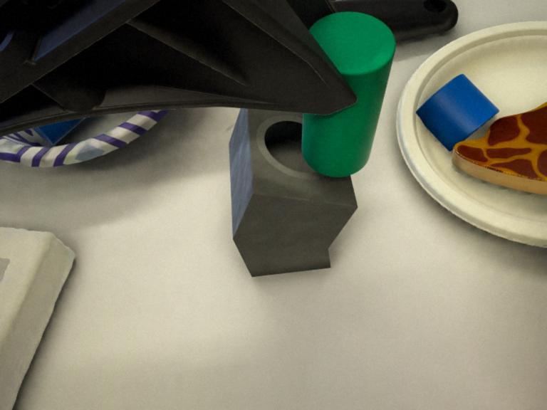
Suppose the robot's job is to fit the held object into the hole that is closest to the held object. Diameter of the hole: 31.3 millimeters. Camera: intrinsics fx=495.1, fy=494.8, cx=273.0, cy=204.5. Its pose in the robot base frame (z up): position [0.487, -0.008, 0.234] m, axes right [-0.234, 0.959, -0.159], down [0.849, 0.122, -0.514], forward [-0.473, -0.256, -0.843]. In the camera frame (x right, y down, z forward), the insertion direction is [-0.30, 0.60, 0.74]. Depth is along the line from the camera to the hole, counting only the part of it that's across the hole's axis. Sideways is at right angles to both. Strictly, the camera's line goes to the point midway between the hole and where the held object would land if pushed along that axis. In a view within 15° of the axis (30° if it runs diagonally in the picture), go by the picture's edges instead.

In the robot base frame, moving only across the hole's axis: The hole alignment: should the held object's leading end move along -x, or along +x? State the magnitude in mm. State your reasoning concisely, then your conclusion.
Move right ≈ -15.2 mm, along [0.20, 0.91, -0.36]
Move to the far side ≈ 1.4 mm, along [-0.95, 0.10, -0.29]
x: -15.2 × 0.2 + 1.4 × -0.95 = -4.4 mm
=> 4.4 mm -x
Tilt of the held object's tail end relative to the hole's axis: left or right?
left
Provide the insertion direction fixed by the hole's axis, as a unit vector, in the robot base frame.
[0.22, -0.41, -0.89]
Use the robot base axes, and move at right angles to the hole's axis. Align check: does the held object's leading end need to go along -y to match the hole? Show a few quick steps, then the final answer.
Move right ≈ -15.2 mm, along [0.20, 0.91, -0.36]
Move to the far side ≈ 1.4 mm, along [-0.95, 0.10, -0.29]
y: -15.2 × 0.91 + 1.4 × 0.1 = -13.7 mm
=> yes
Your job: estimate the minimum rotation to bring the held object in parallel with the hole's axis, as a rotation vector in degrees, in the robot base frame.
[-17, -13, 2]
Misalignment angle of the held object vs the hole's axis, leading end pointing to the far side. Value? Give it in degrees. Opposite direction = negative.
+16
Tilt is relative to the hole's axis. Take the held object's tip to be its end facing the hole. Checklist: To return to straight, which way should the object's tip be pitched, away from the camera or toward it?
The tip should be pitched 16° toward the camera.
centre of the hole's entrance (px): (298,145)
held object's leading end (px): (335,149)
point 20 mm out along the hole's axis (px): (314,112)
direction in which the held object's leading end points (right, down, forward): [0.03, 0.50, 0.87]
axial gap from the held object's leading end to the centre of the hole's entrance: 9.6 mm
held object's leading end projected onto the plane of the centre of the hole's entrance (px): (327,163)
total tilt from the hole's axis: 21°
